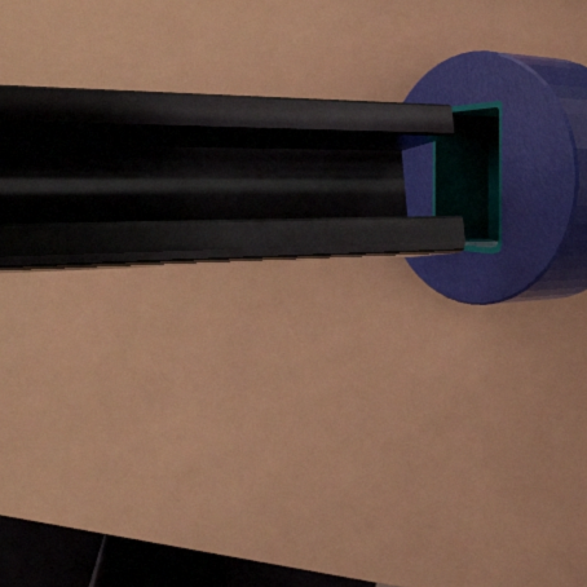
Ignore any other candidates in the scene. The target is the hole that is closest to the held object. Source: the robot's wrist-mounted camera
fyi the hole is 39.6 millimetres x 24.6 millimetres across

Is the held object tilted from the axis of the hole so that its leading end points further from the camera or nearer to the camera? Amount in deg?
4° nearer
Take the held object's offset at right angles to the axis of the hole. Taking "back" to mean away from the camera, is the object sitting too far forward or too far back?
too far forward
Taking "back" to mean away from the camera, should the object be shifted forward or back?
back
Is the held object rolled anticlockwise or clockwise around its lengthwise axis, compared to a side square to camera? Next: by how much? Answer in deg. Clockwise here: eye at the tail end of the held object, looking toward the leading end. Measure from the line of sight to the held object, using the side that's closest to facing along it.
8° anticlockwise
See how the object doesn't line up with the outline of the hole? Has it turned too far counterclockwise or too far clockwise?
counterclockwise
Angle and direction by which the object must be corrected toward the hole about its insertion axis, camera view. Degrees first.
8° clockwise
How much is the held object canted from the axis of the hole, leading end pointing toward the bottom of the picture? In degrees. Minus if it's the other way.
0
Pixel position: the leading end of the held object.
[429, 183]
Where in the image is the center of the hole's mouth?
[465, 177]
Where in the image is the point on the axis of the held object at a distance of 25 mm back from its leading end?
[350, 183]
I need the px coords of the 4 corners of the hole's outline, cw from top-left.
[435, 113], [499, 106], [498, 248], [434, 242]
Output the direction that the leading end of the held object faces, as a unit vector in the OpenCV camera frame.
[0.93, 0.00, 0.36]
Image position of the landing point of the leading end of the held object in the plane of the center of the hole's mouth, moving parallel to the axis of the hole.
[493, 184]
